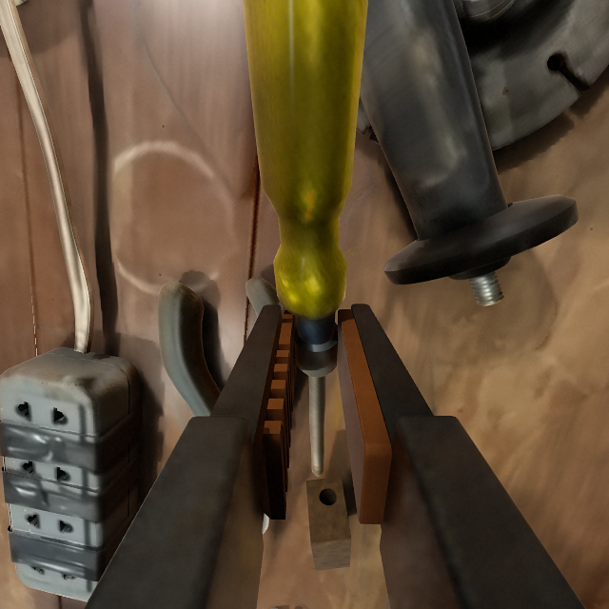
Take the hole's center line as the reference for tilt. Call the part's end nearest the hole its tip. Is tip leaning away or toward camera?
away

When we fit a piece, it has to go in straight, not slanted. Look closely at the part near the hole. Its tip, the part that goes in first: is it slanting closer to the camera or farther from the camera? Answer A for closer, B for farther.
B

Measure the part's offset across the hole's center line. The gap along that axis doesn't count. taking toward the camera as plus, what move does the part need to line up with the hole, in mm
+5.9 mm

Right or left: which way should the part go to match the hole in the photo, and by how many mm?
Right, 3.3 mm

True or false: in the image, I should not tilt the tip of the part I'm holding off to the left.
True

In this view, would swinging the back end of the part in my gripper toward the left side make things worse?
No

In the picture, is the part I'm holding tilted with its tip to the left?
Yes
